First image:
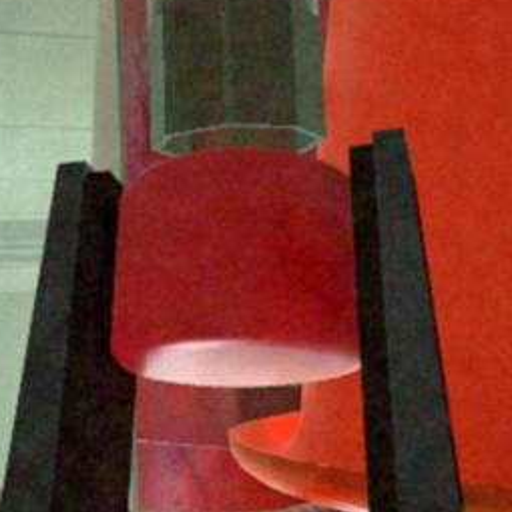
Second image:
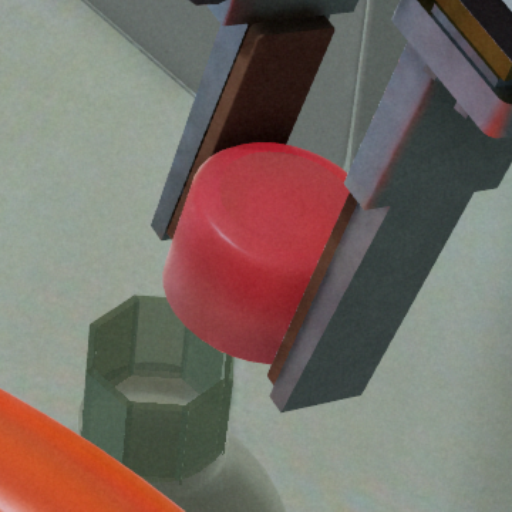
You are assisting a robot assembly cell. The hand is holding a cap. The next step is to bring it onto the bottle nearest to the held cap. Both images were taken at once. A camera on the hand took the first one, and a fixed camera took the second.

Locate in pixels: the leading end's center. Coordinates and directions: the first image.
[242, 189]
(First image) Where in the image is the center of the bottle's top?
[238, 144]
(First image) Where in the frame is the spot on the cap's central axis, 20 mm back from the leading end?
[243, 344]
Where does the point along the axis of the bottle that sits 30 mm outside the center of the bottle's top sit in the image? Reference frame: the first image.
[247, 353]
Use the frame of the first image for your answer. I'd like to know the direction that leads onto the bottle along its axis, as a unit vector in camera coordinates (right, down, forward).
[-0.05, -0.96, 0.27]
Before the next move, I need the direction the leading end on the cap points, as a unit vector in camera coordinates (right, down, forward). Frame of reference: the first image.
[-0.01, -0.89, 0.45]
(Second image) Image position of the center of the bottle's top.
[160, 352]
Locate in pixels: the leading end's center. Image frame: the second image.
[252, 302]
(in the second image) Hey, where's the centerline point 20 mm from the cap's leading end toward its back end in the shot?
[285, 214]
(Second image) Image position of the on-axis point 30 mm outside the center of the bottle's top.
[172, 230]
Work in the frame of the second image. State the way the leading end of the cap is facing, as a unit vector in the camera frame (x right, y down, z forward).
[-0.27, 0.75, 0.61]
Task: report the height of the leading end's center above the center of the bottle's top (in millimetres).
9.4 mm
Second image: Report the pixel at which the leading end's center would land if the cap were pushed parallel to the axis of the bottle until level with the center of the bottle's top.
[247, 339]
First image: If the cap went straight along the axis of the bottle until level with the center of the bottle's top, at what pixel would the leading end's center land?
[239, 119]
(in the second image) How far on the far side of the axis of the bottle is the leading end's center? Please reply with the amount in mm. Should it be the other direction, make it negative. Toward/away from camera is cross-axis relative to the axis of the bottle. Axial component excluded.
+4.9
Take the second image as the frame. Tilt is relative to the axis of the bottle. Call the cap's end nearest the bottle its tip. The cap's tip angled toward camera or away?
toward
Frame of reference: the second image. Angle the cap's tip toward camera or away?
away
